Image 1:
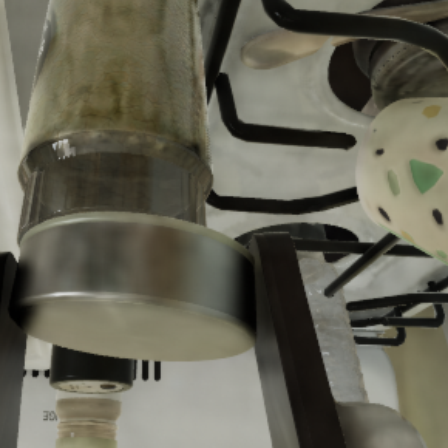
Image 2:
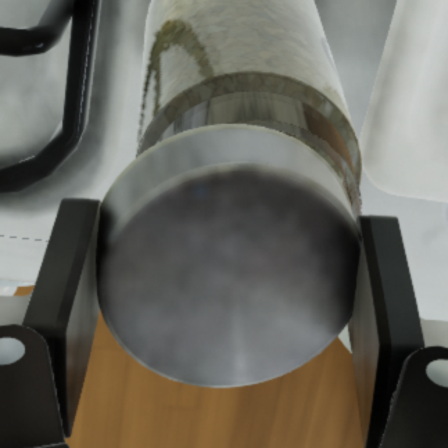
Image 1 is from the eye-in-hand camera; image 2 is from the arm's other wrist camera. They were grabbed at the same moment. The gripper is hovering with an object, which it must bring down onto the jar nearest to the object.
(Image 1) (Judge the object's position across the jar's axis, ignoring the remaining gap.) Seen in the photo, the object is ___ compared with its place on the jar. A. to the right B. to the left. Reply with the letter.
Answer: A
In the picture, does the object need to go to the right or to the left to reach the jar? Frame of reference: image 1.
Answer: It needs to go to the left.
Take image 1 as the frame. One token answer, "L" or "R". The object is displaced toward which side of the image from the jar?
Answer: R
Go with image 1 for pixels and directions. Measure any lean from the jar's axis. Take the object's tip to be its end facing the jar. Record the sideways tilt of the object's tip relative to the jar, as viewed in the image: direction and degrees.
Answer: Right, 4°
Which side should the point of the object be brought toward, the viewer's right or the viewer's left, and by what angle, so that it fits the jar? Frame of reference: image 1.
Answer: The viewer's left, 4°
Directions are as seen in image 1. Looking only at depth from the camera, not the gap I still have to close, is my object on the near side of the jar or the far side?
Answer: It's on the near side.
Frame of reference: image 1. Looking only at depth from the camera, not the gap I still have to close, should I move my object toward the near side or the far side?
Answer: Toward the far side.
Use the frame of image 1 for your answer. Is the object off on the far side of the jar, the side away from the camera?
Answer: No
